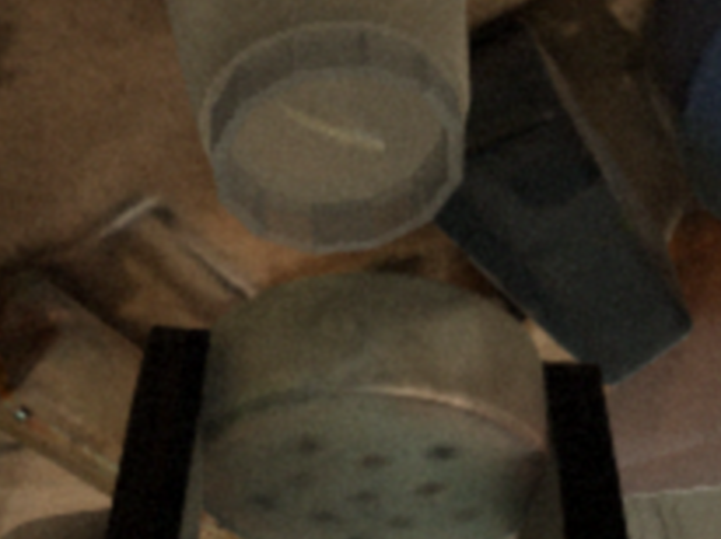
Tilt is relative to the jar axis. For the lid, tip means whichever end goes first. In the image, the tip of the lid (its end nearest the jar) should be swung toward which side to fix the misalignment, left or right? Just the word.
left
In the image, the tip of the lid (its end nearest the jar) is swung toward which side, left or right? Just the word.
right
